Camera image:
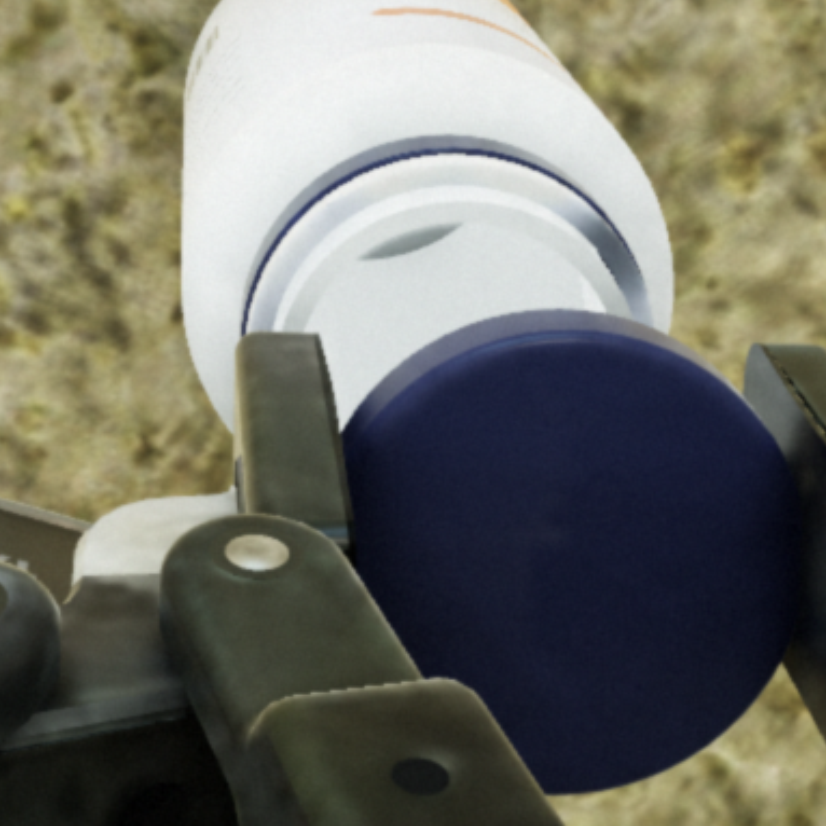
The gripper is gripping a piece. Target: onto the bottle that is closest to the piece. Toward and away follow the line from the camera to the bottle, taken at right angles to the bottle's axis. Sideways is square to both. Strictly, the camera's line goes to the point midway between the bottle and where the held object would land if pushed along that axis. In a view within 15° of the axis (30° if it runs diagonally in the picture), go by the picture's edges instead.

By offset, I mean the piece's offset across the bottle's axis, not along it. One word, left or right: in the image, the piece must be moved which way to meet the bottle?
left
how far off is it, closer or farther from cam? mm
farther, 7.7 mm
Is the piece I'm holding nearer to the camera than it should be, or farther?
It's farther than it should be.
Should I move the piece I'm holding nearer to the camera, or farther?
I should move it nearer.
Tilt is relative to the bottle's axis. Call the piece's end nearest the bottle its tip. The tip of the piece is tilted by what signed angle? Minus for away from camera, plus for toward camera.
-2°
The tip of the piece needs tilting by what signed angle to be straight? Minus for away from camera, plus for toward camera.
+2°
